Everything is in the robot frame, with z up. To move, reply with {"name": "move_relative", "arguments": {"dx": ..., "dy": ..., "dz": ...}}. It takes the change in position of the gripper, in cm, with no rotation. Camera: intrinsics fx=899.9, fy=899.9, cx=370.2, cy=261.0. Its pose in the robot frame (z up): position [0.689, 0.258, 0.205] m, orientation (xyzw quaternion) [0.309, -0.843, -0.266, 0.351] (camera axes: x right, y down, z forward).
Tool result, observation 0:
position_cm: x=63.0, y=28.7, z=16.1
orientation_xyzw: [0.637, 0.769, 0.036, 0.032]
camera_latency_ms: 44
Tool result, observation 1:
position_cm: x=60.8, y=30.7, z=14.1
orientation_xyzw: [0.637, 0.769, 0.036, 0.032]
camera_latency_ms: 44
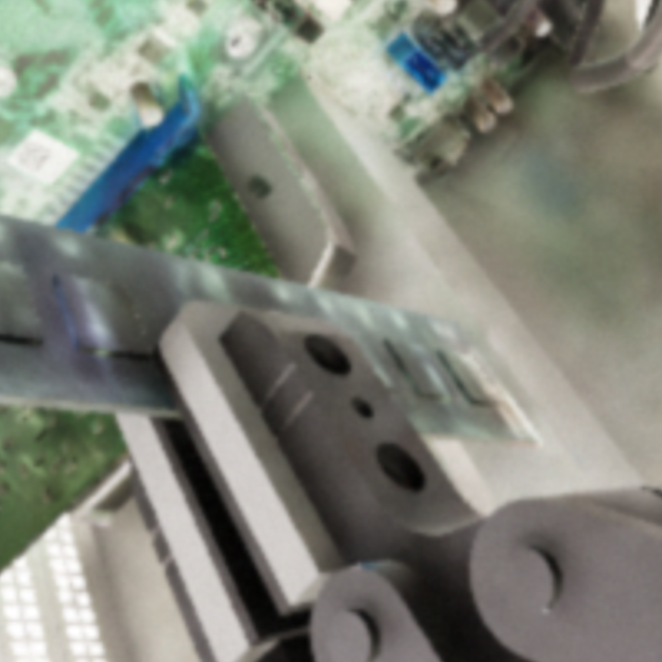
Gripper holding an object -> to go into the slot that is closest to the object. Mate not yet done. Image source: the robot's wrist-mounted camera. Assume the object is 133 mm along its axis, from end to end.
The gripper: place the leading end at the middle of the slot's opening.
{"name": "move_relative", "arguments": {"dx": -0.5, "dy": 1.6, "dz": 0.5}}

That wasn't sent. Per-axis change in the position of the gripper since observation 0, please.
x=-2.2, y=2.0, z=-2.0
